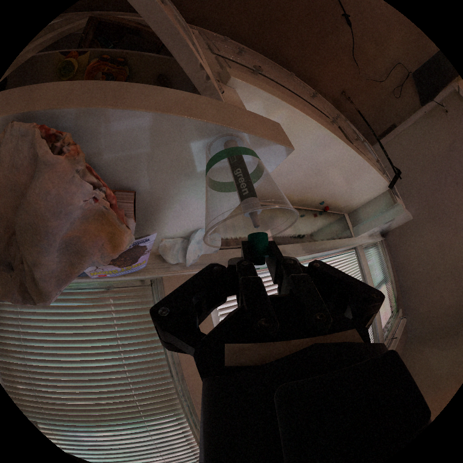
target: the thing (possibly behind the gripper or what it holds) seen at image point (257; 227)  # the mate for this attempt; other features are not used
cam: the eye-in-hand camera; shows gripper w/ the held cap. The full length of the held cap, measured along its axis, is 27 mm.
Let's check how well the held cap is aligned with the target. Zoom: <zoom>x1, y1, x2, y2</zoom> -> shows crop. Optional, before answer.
<zoom>210, 190, 310, 290</zoom>
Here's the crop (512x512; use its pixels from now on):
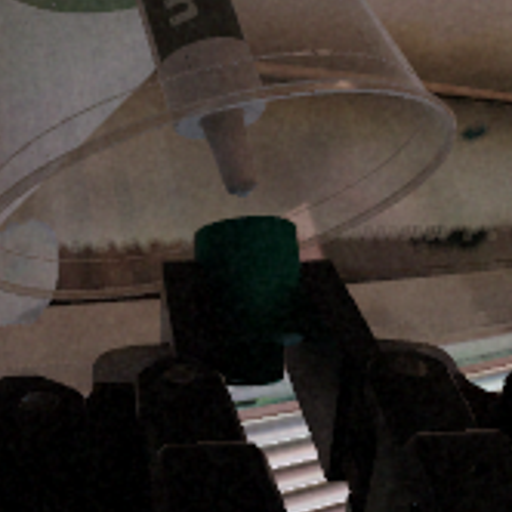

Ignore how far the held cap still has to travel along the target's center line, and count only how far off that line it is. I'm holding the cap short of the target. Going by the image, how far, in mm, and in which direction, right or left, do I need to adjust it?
1.8 mm, right

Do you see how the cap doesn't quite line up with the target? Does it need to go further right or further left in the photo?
It needs to go further right.

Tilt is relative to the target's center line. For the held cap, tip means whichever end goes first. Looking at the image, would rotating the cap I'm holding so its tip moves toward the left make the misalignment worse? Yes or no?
No

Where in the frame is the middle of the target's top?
[244, 194]

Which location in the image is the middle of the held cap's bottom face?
[244, 229]

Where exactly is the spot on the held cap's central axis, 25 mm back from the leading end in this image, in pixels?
[251, 370]

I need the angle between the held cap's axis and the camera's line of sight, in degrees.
73 degrees

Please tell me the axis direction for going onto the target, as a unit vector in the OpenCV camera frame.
[-0.23, -0.91, 0.34]

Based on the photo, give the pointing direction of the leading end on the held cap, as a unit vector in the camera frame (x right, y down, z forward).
[-0.02, -0.95, 0.31]

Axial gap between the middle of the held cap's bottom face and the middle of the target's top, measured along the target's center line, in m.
0.0062 m

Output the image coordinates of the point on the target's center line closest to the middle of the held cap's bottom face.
[254, 226]
